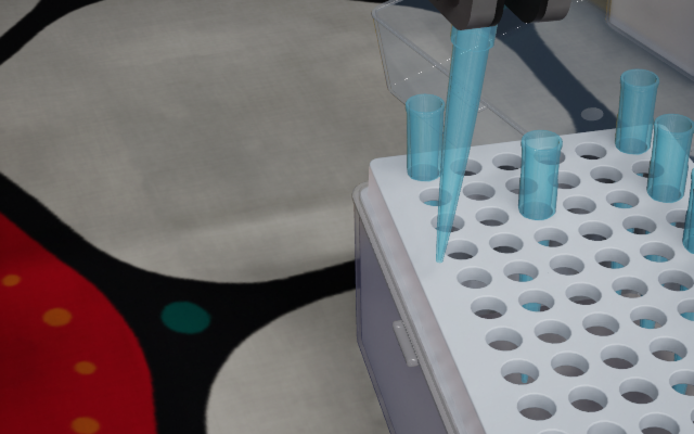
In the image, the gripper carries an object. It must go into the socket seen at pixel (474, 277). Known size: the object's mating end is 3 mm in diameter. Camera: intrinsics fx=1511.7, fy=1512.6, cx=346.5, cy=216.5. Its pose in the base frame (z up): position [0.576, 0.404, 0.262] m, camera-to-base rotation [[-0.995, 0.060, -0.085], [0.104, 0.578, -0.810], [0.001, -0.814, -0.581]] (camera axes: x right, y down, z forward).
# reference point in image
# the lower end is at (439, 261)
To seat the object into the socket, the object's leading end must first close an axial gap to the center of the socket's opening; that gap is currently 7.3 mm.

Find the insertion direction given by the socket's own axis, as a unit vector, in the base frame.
[0.00, 0.00, -1.00]

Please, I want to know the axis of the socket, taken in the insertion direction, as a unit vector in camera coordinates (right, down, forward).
[0.00, 0.81, 0.58]

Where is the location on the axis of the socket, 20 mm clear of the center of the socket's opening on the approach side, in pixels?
(479, 201)

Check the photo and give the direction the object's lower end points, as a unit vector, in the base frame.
[0.09, 0.03, -1.00]

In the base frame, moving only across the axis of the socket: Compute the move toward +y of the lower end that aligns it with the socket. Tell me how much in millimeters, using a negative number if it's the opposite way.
-2.9

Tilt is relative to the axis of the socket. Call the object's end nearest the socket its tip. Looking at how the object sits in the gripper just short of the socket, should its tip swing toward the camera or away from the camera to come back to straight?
Its tip should swing 3° away from the camera.

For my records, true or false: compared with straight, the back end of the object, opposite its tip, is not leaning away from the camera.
False

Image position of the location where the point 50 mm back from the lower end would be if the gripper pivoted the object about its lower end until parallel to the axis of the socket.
(448, 54)

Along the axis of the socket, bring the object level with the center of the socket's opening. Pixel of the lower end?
(438, 288)

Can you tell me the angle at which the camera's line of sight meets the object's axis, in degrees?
56°

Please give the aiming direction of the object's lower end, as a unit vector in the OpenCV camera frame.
[-0.09, 0.83, 0.55]

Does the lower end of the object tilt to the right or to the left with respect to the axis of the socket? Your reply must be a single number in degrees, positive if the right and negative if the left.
-5

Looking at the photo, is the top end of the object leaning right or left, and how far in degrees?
Right, 5°

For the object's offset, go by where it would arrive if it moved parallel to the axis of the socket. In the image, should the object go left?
No

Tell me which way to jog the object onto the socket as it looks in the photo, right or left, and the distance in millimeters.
Right, 7.7 millimeters

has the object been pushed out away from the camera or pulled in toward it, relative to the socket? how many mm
pulled in toward the camera, 4.5 mm

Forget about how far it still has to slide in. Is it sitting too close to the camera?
Yes

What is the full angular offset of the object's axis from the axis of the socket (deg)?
5°
